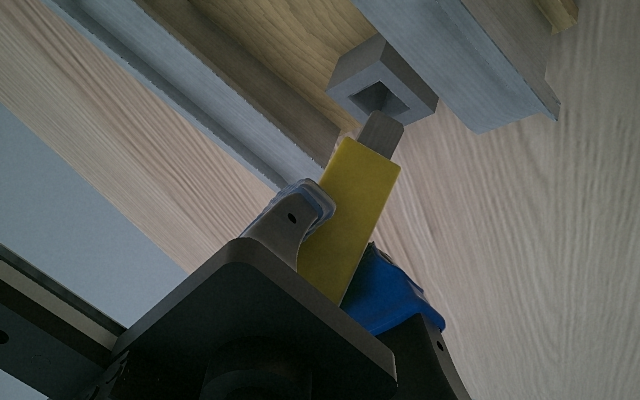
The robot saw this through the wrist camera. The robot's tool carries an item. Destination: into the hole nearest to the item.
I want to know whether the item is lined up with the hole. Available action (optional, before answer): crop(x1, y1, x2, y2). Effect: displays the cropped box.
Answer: crop(270, 50, 530, 310)
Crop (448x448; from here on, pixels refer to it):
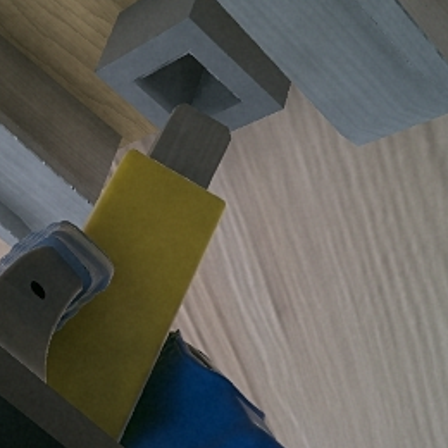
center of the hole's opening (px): (186, 91)
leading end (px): (197, 128)
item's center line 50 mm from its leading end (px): (92, 335)
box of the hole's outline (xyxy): [135, 53, 238, 125]
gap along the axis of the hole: 10.5 mm
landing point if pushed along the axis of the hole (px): (211, 88)
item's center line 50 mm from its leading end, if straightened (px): (122, 352)
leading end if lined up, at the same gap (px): (172, 130)

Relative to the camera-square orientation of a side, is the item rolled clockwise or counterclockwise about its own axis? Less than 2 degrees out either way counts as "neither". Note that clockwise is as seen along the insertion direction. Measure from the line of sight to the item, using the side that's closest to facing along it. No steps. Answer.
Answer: clockwise

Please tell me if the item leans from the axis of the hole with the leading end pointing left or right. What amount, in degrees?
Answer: right, 7 degrees

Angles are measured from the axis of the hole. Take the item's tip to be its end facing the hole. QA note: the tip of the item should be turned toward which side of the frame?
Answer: Left

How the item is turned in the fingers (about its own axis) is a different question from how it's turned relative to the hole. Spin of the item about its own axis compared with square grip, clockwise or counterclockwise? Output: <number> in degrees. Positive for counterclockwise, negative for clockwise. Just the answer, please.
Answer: +22

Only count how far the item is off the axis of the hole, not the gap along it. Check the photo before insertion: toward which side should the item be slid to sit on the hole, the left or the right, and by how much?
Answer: The left, 4.4 mm

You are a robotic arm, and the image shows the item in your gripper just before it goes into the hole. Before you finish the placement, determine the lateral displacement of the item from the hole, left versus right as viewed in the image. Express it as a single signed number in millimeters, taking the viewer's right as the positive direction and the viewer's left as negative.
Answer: +4.4 mm

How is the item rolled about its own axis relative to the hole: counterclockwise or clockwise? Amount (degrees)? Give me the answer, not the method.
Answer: counterclockwise, 24 degrees

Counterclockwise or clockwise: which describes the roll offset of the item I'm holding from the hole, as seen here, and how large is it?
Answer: Counterclockwise, 24°.

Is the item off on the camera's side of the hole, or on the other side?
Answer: the camera's side

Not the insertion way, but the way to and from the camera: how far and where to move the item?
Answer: 3.1 mm farther from the camera

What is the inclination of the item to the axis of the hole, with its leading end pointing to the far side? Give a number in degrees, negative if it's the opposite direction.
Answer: +2

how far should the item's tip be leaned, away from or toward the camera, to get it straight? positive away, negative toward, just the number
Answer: -2°
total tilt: 7 degrees
